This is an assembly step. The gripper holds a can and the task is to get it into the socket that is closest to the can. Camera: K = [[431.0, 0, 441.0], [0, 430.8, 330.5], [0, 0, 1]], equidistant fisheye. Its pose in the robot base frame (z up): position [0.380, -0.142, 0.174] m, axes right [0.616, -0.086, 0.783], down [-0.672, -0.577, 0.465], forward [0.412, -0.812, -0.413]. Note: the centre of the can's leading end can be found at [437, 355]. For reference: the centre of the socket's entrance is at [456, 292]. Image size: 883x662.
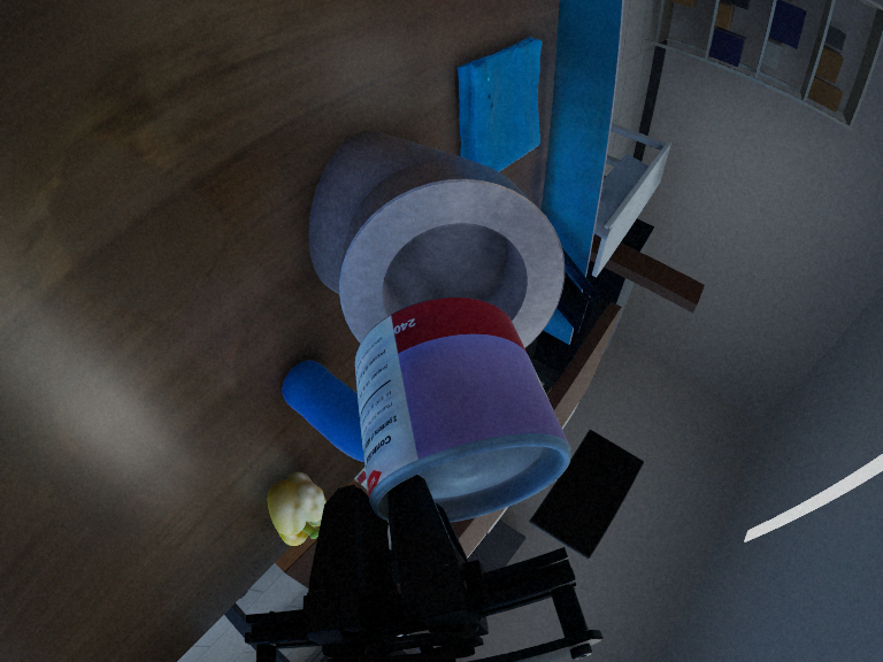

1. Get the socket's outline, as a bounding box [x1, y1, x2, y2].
[382, 223, 527, 350]
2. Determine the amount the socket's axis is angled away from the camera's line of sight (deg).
32°
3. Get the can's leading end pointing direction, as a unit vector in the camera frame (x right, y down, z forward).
[-0.22, -0.74, 0.64]
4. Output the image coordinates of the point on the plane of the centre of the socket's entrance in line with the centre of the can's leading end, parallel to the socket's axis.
[426, 306]
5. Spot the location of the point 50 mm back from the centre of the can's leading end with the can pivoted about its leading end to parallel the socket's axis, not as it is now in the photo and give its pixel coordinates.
[458, 459]
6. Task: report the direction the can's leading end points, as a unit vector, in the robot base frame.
[0.63, -0.07, -0.78]
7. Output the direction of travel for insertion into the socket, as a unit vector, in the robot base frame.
[0.64, -0.30, -0.71]
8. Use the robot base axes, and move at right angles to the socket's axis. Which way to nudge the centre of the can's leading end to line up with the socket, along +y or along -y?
+y
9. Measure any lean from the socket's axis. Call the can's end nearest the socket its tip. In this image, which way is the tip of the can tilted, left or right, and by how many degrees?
Left, 2 degrees
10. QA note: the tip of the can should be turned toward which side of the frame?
Right
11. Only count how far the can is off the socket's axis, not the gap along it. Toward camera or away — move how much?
3.5 mm toward the camera.
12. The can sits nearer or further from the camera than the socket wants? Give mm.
Further, 3.5 mm.
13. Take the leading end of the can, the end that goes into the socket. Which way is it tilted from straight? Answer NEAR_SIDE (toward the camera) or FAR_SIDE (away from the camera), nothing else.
NEAR_SIDE
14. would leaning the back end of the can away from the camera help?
no
